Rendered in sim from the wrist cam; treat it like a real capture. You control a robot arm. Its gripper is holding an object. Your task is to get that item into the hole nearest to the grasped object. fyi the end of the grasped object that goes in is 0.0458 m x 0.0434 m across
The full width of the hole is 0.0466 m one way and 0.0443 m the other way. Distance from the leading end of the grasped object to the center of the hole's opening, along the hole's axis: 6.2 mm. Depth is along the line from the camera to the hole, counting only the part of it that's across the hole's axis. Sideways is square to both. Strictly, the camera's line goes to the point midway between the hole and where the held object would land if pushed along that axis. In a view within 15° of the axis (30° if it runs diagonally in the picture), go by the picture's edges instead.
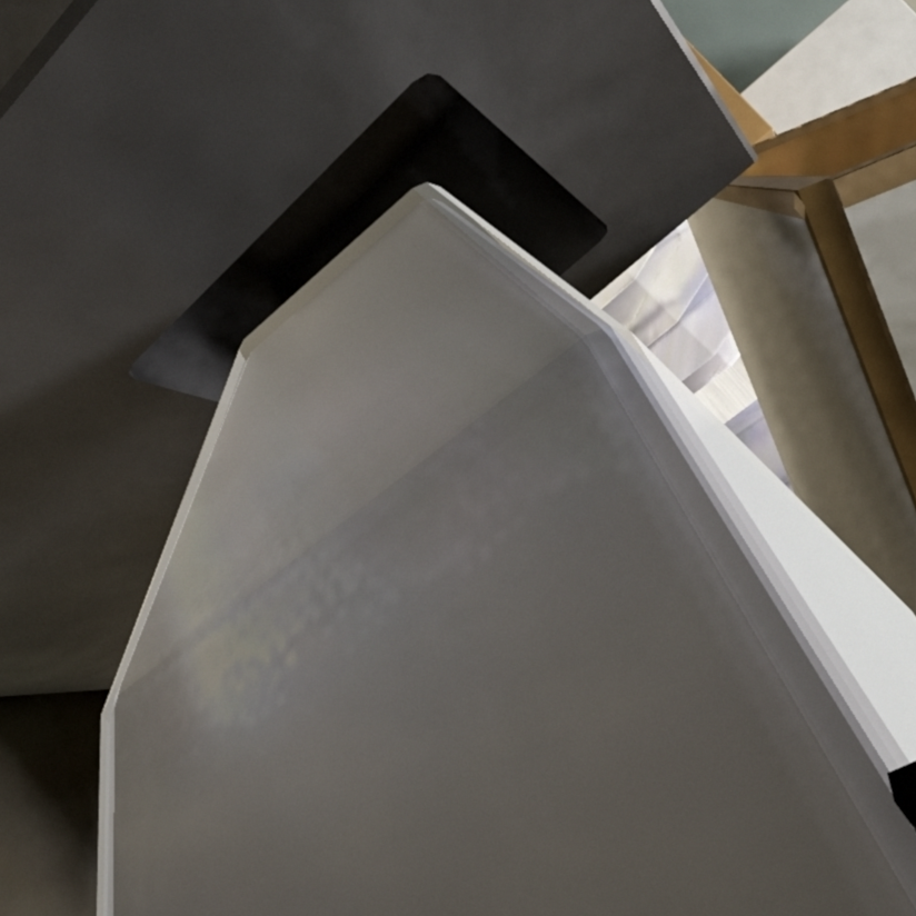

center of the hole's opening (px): (391, 296)
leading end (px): (416, 340)
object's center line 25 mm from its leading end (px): (475, 500)
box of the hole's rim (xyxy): [120, 65, 612, 441]
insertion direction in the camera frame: [-0.44, -0.74, 0.51]
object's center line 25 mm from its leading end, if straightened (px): (533, 521)
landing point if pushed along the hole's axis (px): (391, 300)
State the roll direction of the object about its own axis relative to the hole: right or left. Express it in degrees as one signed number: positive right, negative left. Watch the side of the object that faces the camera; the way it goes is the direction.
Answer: 1
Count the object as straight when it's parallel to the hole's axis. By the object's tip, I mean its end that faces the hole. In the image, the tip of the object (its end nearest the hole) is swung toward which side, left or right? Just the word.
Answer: right
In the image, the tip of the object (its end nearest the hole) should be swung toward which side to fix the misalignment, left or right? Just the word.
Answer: left
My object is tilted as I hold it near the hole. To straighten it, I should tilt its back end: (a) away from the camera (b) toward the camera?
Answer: a
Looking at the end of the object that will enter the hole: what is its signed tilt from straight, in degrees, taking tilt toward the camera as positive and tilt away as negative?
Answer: -21°
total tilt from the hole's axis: 22°
